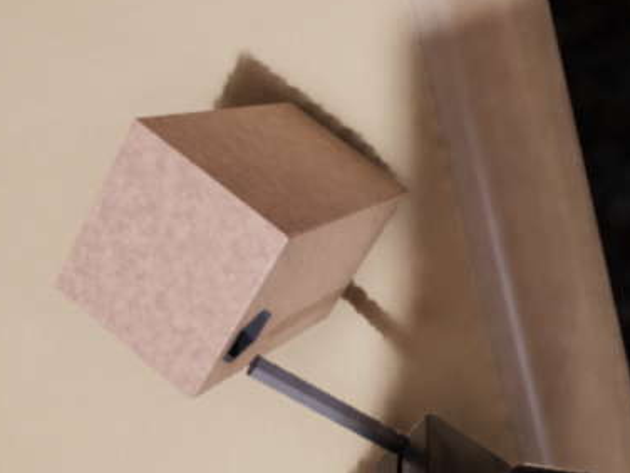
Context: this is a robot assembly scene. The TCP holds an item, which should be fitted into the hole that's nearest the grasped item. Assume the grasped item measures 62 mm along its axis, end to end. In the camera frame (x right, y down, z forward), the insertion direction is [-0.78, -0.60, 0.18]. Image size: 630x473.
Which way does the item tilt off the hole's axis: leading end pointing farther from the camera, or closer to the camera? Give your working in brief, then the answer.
If it were straight, the item would be seen about 77° from end-on
It's seen about 107° from end-on
Its rear end leans 107 - 77 = 30° farther from the camera, so its leading end points closer to the camera
Final answer: closer
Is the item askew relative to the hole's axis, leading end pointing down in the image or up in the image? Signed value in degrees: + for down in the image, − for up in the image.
10
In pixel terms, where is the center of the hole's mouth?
x=247, y=336
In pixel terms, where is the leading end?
x=253, y=365
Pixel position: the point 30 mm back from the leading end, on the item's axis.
x=390, y=440
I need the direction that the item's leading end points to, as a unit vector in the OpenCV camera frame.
[-0.80, -0.49, -0.34]
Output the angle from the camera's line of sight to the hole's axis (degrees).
76°
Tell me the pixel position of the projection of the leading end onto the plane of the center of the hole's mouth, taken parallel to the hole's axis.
x=237, y=352
